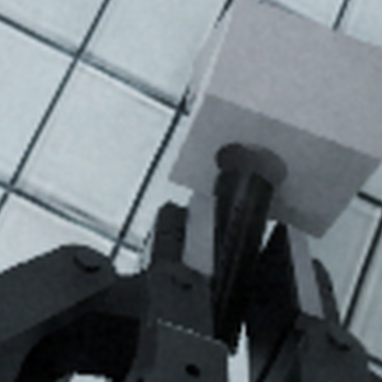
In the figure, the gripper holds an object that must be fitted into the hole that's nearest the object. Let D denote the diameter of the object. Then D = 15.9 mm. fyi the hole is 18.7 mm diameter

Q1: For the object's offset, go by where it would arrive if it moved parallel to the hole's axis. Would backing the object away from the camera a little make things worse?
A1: Yes
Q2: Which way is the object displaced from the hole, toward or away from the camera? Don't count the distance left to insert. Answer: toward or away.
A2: away
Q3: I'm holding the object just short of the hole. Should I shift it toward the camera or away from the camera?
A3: I should shift it toward the camera.
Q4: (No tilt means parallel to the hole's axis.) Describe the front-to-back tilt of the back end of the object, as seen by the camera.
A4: Leaning away from the camera
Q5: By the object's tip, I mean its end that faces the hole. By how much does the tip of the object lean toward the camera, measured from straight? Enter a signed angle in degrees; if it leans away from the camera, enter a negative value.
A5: 6°
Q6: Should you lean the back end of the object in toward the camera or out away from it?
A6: toward
